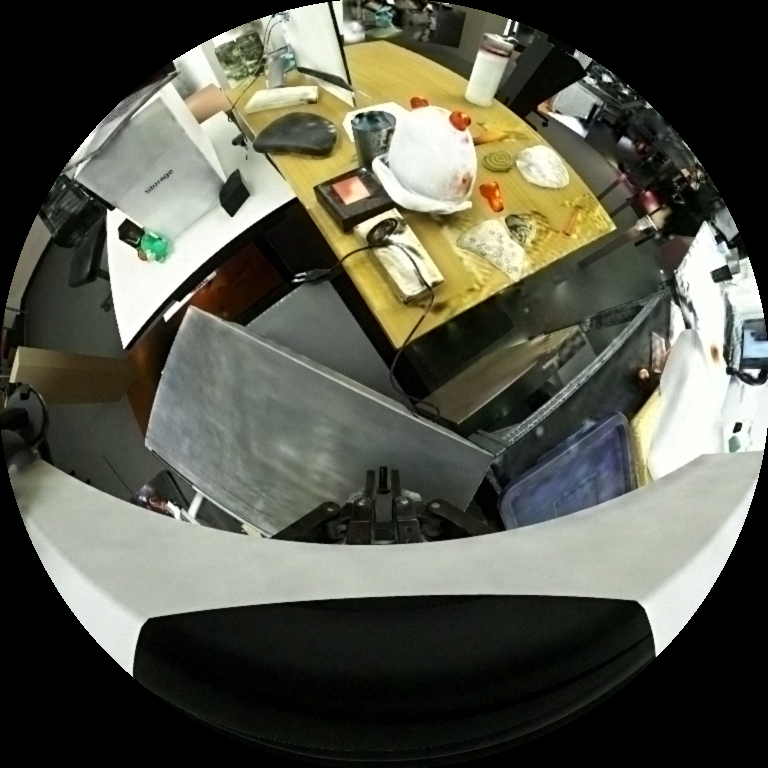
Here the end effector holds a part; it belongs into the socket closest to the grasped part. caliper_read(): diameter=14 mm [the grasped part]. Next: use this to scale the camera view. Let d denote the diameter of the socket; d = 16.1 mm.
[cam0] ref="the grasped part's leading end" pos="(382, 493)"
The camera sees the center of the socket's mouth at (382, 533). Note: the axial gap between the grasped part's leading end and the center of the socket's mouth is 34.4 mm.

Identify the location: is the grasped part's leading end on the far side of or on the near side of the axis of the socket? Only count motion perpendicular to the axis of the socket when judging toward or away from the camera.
far side
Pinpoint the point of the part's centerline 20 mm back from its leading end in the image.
(383, 468)
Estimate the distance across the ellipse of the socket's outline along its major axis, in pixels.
20 px
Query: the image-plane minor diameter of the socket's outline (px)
10 px
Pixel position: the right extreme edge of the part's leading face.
(390, 493)
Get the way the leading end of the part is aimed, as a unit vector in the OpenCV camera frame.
[-0.02, 0.99, -0.12]
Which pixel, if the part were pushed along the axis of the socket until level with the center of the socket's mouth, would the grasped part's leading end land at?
(382, 531)
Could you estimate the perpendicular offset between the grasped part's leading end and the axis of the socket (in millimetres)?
2.9 mm
